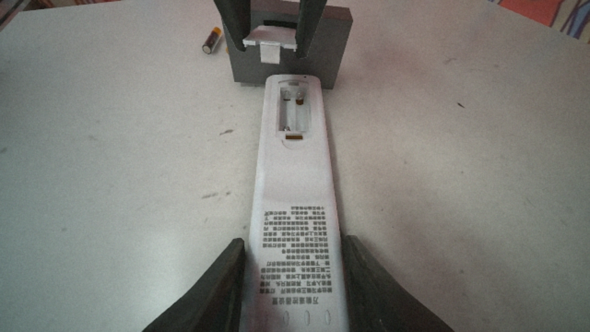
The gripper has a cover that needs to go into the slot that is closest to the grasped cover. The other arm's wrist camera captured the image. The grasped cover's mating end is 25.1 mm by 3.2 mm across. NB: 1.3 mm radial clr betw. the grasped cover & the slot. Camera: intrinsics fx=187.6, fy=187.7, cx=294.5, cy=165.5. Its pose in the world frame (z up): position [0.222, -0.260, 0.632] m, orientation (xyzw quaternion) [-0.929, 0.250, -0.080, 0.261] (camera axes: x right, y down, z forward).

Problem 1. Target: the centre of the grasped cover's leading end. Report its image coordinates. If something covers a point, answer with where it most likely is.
(277, 28)

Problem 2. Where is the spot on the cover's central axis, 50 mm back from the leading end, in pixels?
(272, 41)

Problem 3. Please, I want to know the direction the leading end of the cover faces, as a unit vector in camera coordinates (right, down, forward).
[-0.01, -0.67, 0.74]

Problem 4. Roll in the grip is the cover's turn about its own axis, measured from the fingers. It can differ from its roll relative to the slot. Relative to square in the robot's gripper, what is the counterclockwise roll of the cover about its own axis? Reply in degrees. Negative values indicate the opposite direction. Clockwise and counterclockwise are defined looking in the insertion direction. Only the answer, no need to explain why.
1.1

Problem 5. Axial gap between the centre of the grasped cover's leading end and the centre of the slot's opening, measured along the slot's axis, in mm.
8.7 mm

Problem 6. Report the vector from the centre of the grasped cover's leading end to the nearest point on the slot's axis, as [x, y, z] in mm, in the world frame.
[2.4, -1.4, -1.7]

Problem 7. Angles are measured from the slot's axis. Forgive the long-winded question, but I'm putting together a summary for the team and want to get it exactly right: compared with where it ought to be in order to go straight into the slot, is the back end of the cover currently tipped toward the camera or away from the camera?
Toward

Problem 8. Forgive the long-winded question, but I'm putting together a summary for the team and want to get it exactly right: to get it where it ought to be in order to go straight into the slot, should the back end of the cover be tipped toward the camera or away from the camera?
Away

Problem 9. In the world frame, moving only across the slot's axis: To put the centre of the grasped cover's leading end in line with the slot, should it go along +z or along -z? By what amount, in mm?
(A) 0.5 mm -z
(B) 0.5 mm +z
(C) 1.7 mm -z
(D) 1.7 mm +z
C

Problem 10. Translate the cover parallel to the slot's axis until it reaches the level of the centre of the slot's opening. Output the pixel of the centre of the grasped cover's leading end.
(278, 23)

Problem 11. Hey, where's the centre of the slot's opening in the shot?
(282, 25)

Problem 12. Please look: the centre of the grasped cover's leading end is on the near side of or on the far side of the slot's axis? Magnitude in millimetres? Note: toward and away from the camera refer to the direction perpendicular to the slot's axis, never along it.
near side, 1.2 mm
